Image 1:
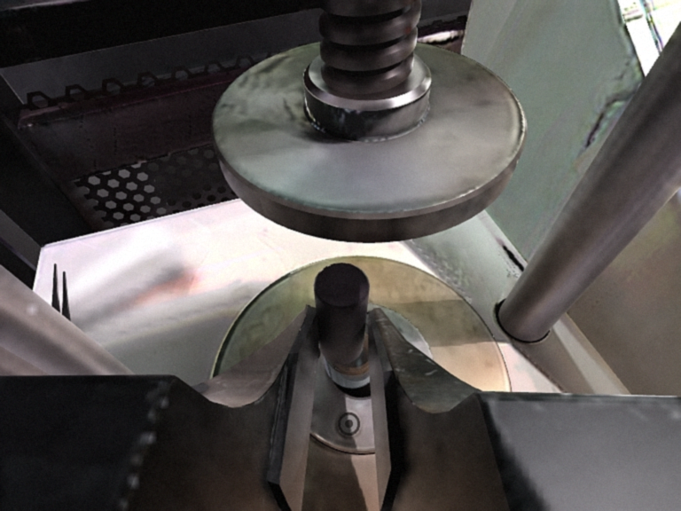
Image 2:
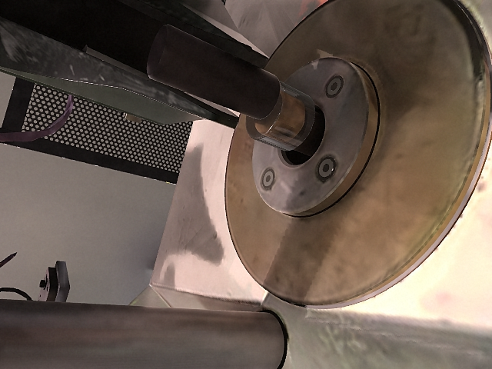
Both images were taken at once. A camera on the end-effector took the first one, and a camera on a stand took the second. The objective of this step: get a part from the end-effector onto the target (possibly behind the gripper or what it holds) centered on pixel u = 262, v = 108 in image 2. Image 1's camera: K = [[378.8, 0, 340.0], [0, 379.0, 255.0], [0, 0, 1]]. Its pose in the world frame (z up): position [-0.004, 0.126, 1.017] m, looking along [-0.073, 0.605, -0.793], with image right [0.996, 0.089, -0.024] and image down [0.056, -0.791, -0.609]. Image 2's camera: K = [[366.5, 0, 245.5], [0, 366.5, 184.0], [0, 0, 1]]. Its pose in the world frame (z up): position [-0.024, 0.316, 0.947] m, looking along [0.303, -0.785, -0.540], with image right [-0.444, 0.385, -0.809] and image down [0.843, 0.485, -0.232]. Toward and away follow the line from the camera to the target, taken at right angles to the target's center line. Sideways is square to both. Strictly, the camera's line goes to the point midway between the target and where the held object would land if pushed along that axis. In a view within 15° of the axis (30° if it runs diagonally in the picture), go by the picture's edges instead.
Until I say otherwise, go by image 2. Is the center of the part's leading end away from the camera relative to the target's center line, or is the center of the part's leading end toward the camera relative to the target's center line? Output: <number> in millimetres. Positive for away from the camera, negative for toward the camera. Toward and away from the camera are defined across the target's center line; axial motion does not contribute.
-0.2
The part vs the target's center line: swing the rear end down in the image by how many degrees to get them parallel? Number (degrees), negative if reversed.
-1
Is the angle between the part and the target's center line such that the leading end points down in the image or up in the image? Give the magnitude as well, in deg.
up, 1°
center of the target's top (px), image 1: [352, 344]
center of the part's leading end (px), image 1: [341, 344]
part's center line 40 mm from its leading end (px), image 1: [341, 292]
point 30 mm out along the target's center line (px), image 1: [352, 308]
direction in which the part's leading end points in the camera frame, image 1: [0.00, 0.61, 0.79]
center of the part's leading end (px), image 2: [266, 97]
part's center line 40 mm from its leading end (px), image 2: [170, 56]
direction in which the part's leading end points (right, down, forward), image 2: [0.82, 0.21, 0.53]
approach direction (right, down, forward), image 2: [0.81, 0.23, 0.54]
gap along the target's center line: 0.6 mm
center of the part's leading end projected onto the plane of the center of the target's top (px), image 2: [267, 98]
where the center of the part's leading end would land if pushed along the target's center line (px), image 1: [341, 344]
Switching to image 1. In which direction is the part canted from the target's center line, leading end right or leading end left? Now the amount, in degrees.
left, 1°
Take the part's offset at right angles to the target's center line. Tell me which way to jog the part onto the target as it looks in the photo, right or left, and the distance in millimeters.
Right, 4.4 millimeters
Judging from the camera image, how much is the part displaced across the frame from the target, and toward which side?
4.4 mm toward the left
